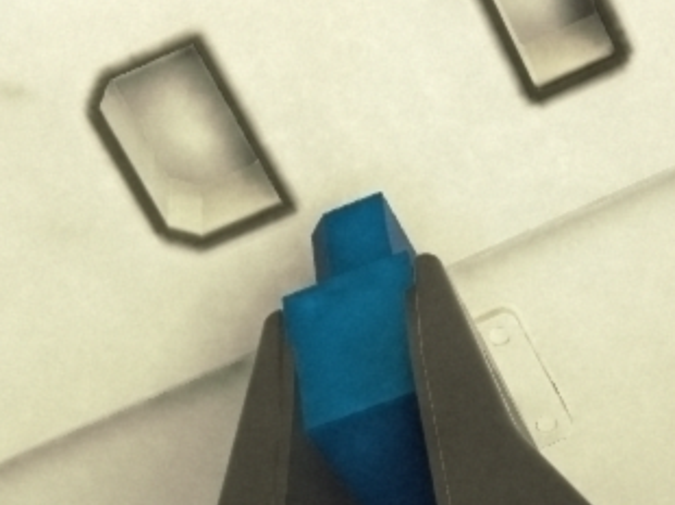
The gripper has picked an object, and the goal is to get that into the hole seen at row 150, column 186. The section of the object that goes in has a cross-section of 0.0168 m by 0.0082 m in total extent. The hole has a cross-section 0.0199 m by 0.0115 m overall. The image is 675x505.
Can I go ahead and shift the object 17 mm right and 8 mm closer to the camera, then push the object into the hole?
No. That move goes the wrong way. Swing the object's back end 16° closer to the camera, pivoting on its leading end. Move the object 17 mm left and 8 mm closer to the camera. Then slide it straight in.
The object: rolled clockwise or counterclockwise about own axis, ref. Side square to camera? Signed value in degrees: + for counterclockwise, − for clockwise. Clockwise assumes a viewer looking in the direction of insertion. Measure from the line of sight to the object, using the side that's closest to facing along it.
15
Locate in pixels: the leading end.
(374, 261)
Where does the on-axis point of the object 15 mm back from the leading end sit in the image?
(395, 381)
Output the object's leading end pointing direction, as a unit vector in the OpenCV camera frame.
[-0.09, -0.67, 0.74]
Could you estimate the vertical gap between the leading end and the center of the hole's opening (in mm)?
12
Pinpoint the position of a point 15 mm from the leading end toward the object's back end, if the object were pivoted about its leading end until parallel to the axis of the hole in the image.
(391, 344)
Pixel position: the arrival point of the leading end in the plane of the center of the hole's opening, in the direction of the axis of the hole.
(363, 201)
